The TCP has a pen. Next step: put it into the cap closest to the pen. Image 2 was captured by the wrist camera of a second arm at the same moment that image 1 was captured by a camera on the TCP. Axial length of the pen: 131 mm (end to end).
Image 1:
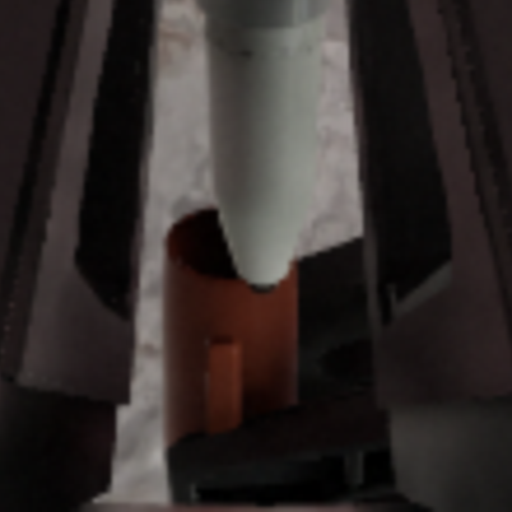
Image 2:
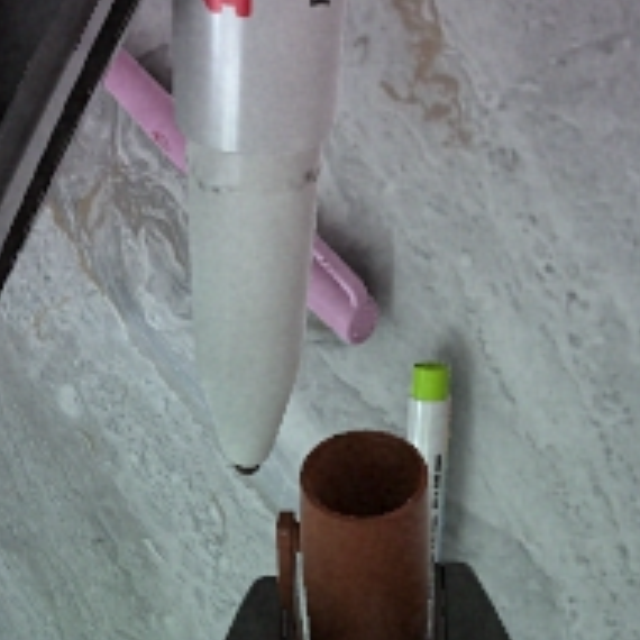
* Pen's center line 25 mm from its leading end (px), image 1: [263, 66]
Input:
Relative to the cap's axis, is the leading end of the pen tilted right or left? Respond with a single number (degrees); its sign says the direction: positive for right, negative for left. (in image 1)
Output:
0
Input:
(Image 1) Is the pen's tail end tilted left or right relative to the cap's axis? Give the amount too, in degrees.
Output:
0 degrees
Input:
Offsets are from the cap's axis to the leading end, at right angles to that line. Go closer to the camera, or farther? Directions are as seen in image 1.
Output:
Farther.
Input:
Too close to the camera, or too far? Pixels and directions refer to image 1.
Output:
Too close.
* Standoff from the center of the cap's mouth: 2.9 mm
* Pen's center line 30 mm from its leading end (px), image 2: [253, 140]
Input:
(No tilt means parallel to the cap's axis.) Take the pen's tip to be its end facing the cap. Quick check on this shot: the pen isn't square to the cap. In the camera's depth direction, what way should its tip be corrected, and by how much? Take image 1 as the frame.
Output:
Away from the camera, 6°
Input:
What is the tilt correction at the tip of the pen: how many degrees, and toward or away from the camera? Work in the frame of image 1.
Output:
6° away from the camera
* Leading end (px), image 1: [262, 292]
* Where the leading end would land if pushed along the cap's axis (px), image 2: [250, 495]
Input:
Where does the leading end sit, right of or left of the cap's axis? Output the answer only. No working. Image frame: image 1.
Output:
Right
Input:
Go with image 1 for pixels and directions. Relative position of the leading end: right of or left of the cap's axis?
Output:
Right
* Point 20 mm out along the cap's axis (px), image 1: [229, 86]
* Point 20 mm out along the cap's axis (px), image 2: [358, 282]
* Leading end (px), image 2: [246, 471]
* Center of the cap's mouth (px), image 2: [364, 473]
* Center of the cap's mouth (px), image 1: [229, 242]
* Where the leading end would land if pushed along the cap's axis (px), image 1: [262, 313]
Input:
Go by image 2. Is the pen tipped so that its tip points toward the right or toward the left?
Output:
Its tip points toward the left.
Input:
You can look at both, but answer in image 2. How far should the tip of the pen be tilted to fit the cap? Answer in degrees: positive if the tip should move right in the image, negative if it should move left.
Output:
+6°
